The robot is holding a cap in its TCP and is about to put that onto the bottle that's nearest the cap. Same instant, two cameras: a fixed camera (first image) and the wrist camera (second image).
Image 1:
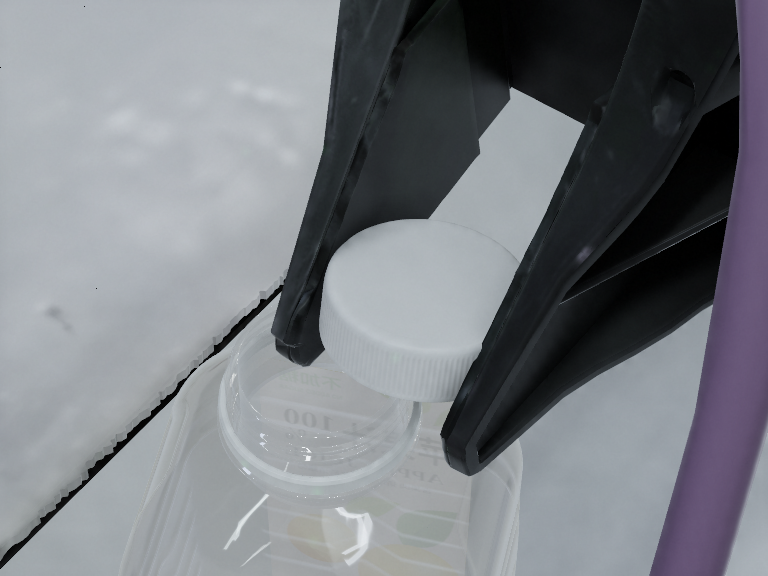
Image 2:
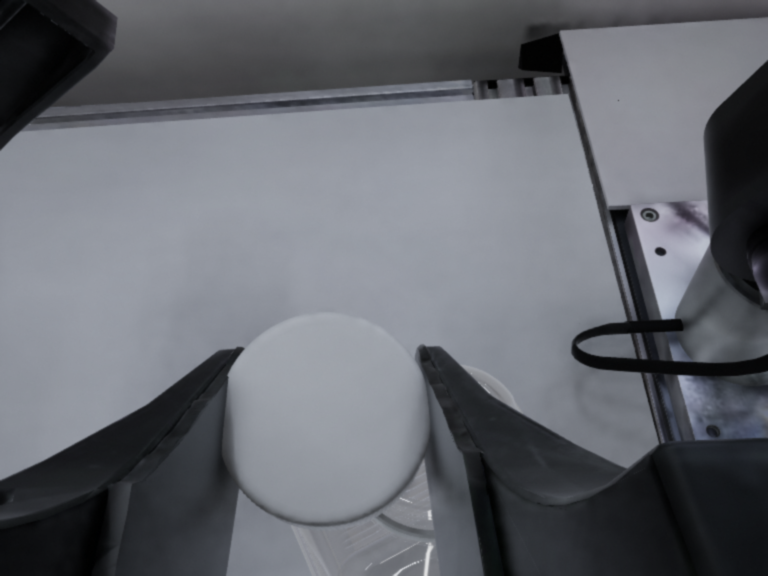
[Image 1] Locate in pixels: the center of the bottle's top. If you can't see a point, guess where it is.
(318, 364)
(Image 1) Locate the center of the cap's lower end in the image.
(422, 331)
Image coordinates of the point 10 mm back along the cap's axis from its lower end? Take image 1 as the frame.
(427, 291)
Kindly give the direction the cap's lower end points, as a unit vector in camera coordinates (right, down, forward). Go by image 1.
[-0.09, 0.76, 0.65]
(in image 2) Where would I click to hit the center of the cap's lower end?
(328, 424)
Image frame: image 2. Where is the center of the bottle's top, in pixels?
(430, 429)
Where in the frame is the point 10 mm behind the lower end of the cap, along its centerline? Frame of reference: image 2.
(324, 414)
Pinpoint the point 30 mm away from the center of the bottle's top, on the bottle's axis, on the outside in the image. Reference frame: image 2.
(429, 366)
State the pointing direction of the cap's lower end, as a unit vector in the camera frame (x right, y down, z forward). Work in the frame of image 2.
[-0.02, 0.36, 0.93]
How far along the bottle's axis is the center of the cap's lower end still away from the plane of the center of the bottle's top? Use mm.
21.2 mm
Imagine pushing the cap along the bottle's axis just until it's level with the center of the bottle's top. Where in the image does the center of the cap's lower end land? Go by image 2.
(340, 463)
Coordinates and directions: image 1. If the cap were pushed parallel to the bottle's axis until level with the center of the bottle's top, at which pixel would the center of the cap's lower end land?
(420, 394)
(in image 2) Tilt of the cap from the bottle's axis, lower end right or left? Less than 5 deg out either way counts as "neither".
neither
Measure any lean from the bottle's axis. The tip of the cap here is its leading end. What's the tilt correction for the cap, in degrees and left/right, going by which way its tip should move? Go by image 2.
2° right
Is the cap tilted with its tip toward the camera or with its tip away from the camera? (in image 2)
It's tilted 14° with its tip away from the camera.
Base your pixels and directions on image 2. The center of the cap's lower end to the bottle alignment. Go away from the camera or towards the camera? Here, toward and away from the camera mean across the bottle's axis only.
Away
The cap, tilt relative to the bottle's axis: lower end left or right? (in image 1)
Left
